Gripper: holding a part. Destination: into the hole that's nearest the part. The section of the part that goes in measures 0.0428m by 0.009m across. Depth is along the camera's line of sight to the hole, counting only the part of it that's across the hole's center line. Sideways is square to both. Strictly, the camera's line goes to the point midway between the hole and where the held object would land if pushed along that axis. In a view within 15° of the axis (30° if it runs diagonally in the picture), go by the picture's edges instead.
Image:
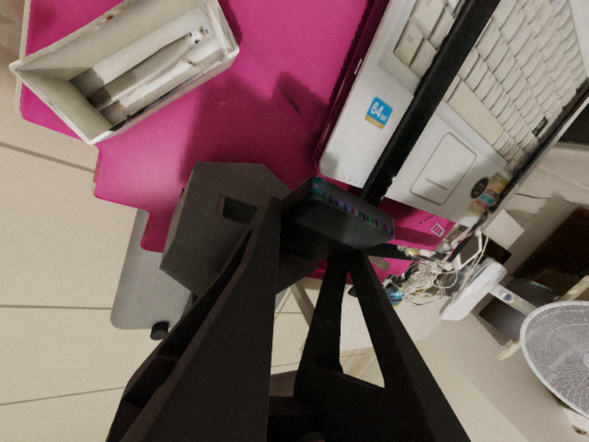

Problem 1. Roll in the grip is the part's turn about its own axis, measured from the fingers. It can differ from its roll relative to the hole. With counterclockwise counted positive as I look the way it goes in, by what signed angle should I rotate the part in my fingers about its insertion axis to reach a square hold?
-2°
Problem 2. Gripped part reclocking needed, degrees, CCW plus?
-2°
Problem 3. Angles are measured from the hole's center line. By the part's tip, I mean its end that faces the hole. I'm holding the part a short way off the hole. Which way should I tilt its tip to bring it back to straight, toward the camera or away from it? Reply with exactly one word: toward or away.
toward
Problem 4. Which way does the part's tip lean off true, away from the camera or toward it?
Away
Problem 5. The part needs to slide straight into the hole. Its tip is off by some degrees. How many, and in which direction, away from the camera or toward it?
10 degrees, away from the camera.
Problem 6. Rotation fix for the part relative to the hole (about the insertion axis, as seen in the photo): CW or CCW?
CCW
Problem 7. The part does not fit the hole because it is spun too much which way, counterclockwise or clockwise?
clockwise
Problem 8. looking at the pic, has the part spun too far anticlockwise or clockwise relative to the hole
clockwise
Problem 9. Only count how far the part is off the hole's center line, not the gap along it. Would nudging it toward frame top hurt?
No
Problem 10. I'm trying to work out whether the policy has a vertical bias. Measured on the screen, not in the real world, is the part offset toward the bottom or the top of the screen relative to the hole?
Bottom
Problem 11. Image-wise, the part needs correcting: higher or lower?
Higher
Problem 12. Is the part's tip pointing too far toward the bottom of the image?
No
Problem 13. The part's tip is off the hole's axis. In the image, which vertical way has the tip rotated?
Up
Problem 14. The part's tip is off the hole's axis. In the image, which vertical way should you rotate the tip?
Down
